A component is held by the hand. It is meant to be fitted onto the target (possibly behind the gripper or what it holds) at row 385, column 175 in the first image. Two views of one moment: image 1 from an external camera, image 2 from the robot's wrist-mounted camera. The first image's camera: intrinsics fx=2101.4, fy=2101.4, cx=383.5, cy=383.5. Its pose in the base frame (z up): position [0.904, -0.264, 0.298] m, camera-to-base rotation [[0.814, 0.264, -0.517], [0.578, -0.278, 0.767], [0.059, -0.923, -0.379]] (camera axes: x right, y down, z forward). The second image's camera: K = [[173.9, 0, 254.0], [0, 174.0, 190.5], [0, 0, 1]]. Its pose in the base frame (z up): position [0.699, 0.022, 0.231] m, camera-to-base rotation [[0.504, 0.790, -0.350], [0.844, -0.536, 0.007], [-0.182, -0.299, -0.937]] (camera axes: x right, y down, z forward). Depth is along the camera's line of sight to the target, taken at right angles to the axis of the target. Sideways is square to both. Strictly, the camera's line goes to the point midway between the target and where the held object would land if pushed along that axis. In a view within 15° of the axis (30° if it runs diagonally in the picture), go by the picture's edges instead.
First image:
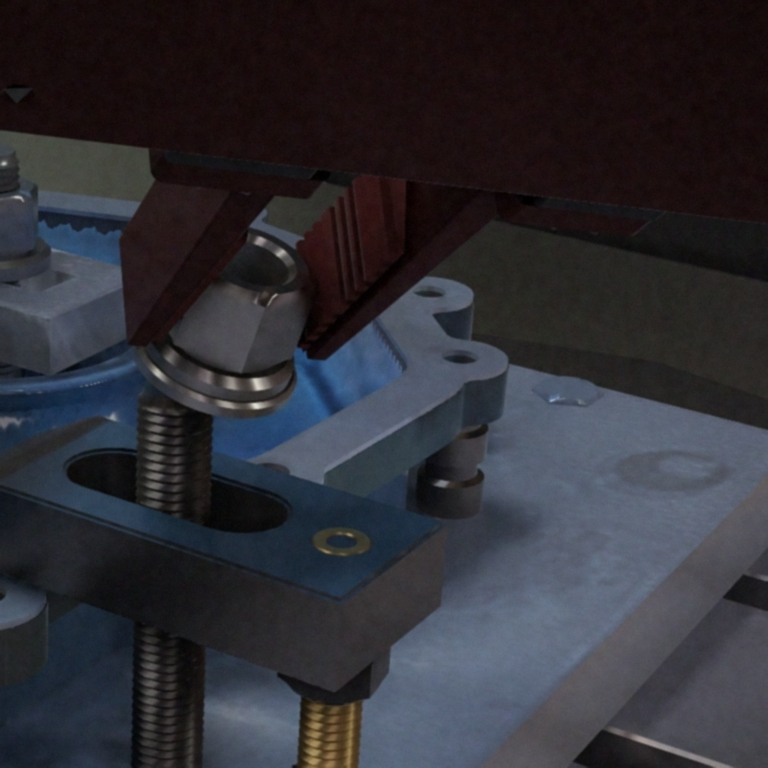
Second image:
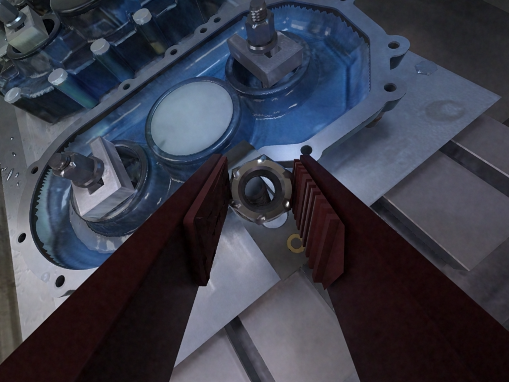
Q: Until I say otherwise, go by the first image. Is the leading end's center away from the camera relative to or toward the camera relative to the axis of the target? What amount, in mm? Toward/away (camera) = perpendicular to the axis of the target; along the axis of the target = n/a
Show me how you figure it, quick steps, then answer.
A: The first image: leading end at (213, 365), target at (175, 385)
The second image: leading end at (259, 191), target at (251, 185)
Let g be the gap along the axis, d the offset away from the first image's camera, and s the offset to the right in the first image
s ≈ 7.0 mm
In the first image it looks 3.9 mm out along the axis: 0.92 g + 0.38 d = 3.9
In the second image it looks 2.2 mm across the axis (right is positive): 0.76 d + 0.66 s = 2.2
Solving: g = 5.6 mm, d = -3.2 mm
So: 3.2 mm toward
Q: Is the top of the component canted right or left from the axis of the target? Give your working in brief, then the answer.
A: Leading end at (213, 365)
20 mm back along its center line: (243, 280)
If it were straight, that would be at (216, 266)
The difference has a component of 27.5 px right
At about 5.39 px/mm, that's 27.5 / 5.39 = 5.1 mm
Its top leans asin(5.1 / 20) = 15° that way, so its leading end points left
So: right
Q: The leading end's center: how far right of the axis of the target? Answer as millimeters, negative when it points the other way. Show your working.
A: Leading end at (213, 365), target at (175, 385)
Gap along the axis ≈ 5.6 mm
Pushed straight on, it lands at (212, 393)
Its miss has a component of 36.9 px right
Scale that way ≈ 5.24 px/mm
Offset = 36.9 / 5.24 = 7.0 mm
So: +7.0
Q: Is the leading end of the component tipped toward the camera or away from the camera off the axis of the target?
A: away
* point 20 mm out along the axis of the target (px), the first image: (178, 287)
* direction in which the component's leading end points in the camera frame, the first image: [-0.32, 0.79, 0.52]
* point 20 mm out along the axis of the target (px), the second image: (242, 170)
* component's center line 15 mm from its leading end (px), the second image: (260, 190)
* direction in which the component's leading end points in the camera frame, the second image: [0.00, 0.03, 1.00]
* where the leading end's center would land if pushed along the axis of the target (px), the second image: (261, 194)
